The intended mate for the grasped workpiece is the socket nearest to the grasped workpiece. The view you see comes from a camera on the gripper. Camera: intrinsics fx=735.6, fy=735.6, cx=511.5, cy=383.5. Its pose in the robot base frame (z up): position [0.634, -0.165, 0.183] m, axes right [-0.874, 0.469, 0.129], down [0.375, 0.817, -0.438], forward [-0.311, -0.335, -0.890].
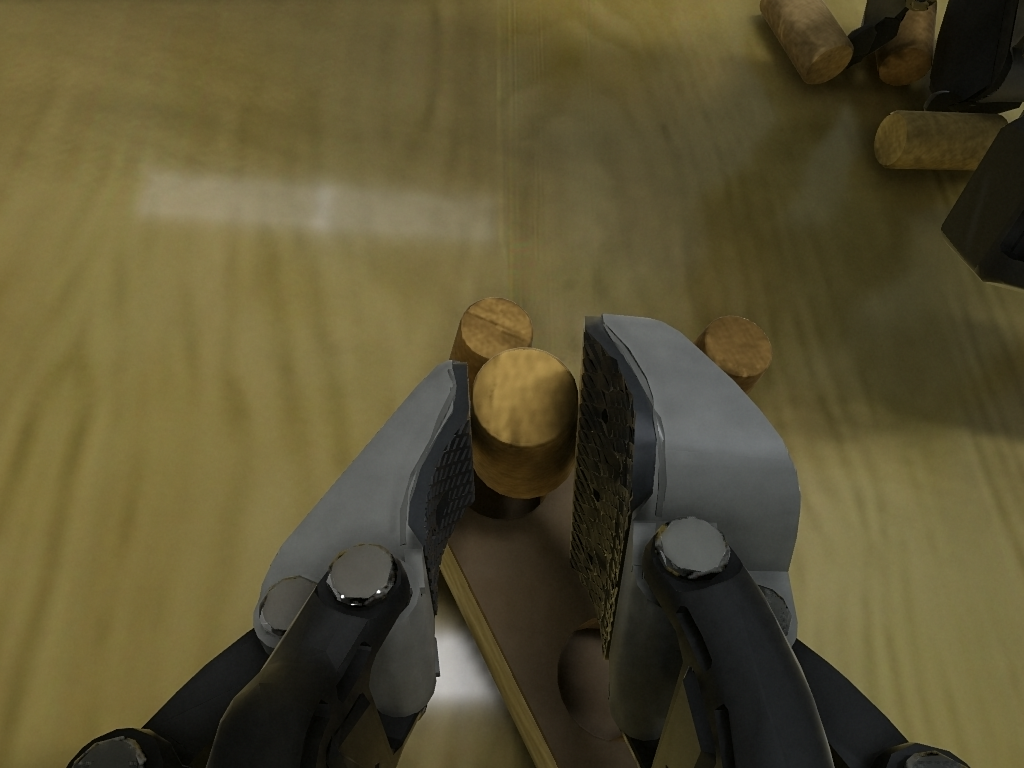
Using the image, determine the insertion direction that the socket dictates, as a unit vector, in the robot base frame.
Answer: [0.00, 0.00, -1.00]

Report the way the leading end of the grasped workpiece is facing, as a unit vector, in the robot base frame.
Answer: [-0.17, -0.03, -0.99]

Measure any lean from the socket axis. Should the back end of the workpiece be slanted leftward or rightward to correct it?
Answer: It should be slanted rightward.

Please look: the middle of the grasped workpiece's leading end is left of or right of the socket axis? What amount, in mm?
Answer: 3 mm right

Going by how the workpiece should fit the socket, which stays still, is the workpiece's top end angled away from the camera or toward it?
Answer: The top end is angled 8 degrees toward the camera.
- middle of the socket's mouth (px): (501, 467)
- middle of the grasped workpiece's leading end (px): (523, 444)
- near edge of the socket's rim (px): (483, 516)
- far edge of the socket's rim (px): (518, 422)
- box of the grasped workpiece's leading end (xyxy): [468, 393, 578, 499]
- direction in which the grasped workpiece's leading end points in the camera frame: [0.01, 0.35, 0.94]
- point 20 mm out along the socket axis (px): (513, 433)
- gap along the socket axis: 15 mm
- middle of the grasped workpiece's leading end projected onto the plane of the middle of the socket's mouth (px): (513, 469)
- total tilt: 10°
